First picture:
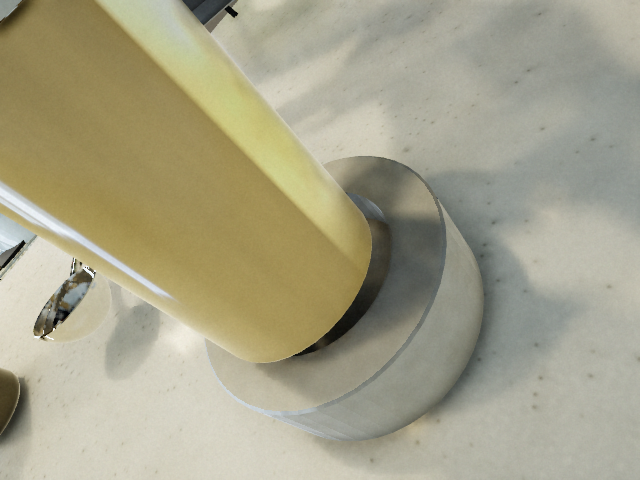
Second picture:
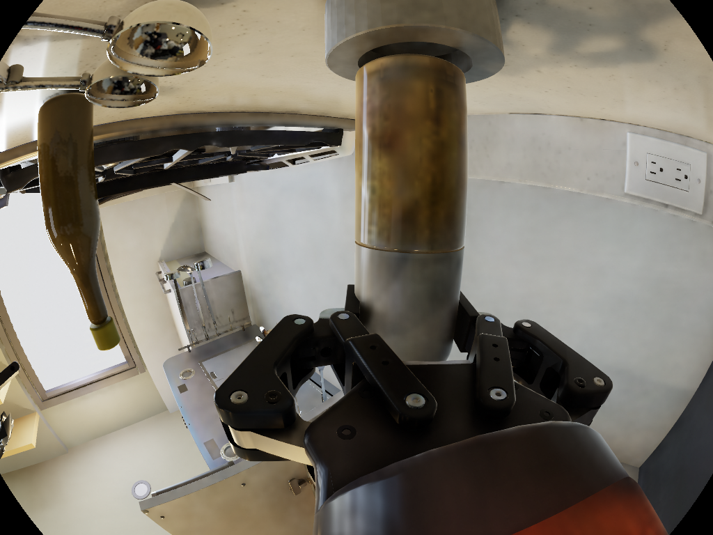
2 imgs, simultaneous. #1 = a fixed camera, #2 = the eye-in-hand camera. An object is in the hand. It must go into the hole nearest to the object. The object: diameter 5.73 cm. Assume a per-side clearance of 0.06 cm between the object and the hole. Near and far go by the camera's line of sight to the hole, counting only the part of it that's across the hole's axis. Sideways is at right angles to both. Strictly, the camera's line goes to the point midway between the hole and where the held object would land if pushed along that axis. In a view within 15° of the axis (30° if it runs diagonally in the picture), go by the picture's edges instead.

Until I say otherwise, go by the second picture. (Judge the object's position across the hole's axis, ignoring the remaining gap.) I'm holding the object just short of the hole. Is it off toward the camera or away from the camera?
It's off away from the camera.

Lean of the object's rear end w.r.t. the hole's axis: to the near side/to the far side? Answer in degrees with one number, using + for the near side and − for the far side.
+5

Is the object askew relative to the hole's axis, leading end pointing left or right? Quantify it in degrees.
1° right

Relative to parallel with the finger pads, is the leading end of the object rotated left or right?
left

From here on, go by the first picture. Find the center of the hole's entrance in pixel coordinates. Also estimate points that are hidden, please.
(307, 267)

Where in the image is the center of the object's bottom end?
(292, 275)

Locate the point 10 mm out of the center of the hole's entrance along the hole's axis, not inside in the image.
(289, 252)

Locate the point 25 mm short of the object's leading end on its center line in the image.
(237, 228)

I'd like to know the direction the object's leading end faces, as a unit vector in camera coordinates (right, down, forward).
[0.57, 0.57, 0.60]

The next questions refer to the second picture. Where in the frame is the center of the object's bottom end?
(410, 76)

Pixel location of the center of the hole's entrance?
(415, 64)

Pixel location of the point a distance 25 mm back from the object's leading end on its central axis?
(411, 119)

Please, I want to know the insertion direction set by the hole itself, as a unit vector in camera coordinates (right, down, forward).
[-0.03, -0.94, -0.34]

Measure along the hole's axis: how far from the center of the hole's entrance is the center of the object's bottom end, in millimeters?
5.6 mm

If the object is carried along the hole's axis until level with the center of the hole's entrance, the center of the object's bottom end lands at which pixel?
(409, 67)

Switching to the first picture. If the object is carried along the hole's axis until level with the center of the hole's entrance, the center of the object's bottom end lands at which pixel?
(302, 283)

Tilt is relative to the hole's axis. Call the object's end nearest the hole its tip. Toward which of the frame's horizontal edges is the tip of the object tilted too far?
Toward the bottom edge
